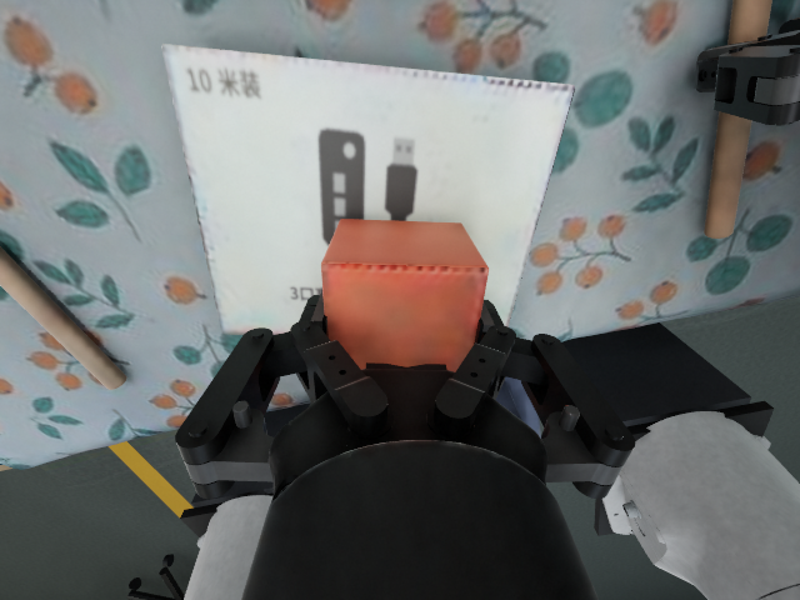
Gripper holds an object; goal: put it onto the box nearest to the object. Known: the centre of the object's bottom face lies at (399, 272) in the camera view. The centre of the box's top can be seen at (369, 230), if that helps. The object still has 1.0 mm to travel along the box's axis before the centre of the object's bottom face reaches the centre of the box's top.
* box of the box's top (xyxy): [158, 42, 577, 348]
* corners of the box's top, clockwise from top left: (158, 42), (577, 84), (502, 348), (220, 335)
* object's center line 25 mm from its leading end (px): (400, 290)
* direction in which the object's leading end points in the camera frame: [-0.03, -0.49, 0.87]
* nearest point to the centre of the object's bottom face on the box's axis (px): (369, 230)
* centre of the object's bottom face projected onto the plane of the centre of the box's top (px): (399, 271)
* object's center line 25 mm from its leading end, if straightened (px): (400, 290)

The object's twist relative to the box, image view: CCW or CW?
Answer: CCW

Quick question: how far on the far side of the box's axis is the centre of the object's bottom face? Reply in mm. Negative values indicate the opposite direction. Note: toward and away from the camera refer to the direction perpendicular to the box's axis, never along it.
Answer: 27.3
